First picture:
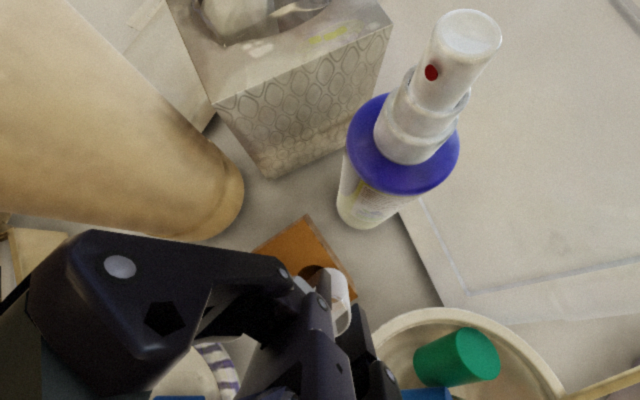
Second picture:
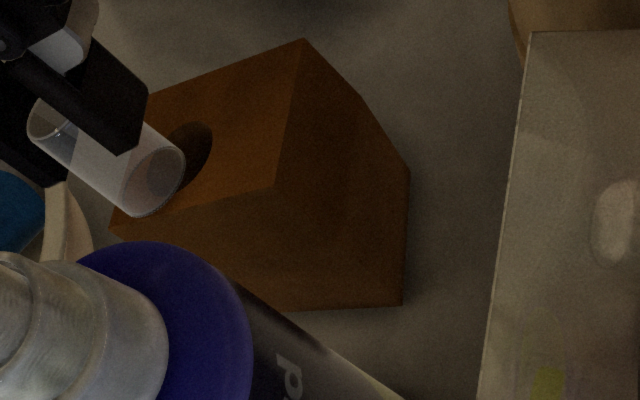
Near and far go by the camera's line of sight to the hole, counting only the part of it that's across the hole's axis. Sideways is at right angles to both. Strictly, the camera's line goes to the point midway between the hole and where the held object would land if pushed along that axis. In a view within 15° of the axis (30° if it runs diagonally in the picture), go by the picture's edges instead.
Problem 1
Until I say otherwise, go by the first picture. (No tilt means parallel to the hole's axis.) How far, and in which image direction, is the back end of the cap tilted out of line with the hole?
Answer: 2° to the left

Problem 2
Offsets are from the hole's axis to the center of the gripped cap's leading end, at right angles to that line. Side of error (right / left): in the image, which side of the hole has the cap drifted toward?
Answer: Right

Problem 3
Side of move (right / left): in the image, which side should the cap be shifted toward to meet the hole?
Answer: Left
